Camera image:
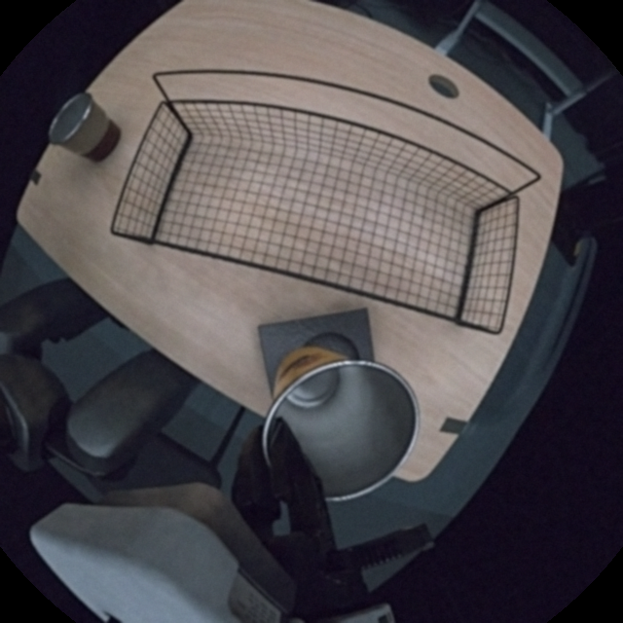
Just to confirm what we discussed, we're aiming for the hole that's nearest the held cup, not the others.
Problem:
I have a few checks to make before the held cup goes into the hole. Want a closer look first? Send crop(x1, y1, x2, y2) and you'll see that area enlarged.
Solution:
crop(200, 310, 370, 480)
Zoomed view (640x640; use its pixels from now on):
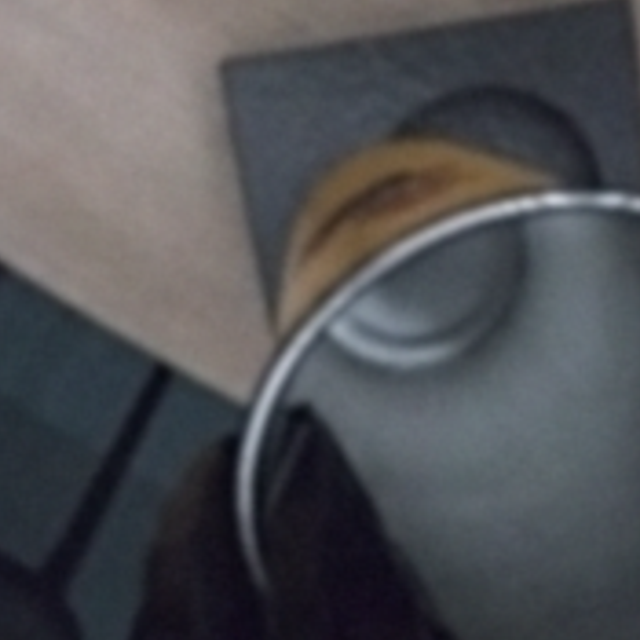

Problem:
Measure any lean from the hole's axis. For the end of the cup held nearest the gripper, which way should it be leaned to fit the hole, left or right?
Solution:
left

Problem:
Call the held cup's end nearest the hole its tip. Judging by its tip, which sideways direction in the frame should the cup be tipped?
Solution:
Right

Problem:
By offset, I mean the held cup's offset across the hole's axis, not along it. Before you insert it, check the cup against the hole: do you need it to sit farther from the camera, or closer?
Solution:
Closer

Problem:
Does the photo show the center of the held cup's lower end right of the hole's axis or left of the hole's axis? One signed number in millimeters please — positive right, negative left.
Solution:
-21

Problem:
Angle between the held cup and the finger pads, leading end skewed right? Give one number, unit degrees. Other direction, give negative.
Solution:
-10
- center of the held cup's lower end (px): (414, 261)
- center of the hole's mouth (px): (486, 202)
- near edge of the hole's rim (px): (462, 87)
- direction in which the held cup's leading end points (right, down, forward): [-0.17, -0.04, 0.98]

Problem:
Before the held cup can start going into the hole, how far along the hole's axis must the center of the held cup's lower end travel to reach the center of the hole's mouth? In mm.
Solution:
Can't tell exactly at this size: probably 21 to 49 mm. A closer look would help.
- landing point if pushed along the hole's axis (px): (411, 232)
